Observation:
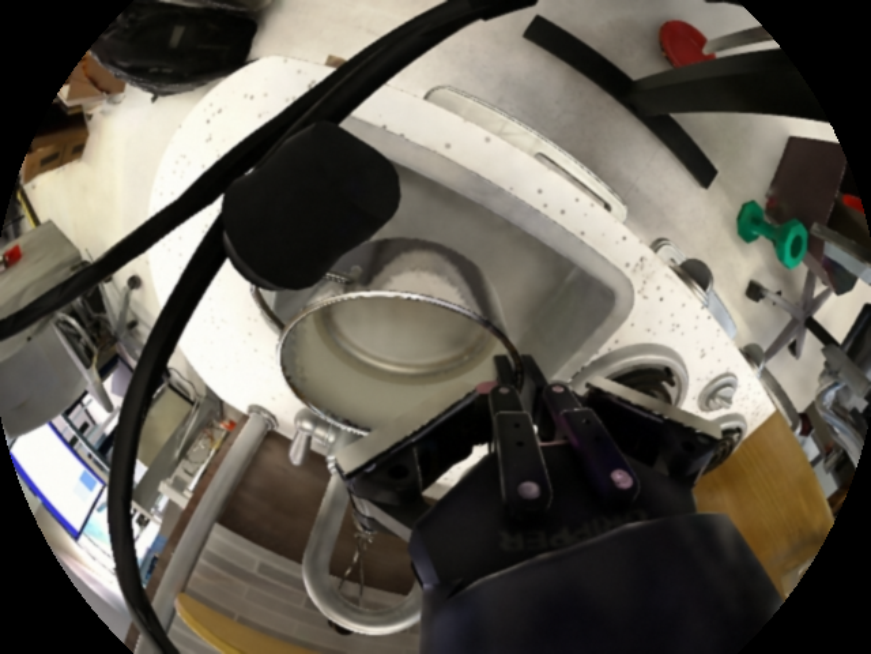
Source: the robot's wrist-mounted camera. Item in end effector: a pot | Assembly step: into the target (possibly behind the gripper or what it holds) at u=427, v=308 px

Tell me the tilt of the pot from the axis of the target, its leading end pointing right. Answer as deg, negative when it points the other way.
-9

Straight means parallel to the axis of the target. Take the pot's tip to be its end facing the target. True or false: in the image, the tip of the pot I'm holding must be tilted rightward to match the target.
True

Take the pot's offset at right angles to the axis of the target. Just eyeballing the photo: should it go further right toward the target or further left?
It should go further right.

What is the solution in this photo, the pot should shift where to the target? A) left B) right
B

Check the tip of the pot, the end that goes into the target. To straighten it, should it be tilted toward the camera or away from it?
Away from it
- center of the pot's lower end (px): (407, 312)
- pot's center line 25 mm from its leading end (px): (403, 340)
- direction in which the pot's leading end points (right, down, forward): [0.03, -0.69, 0.72]
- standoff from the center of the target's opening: 12.4 mm
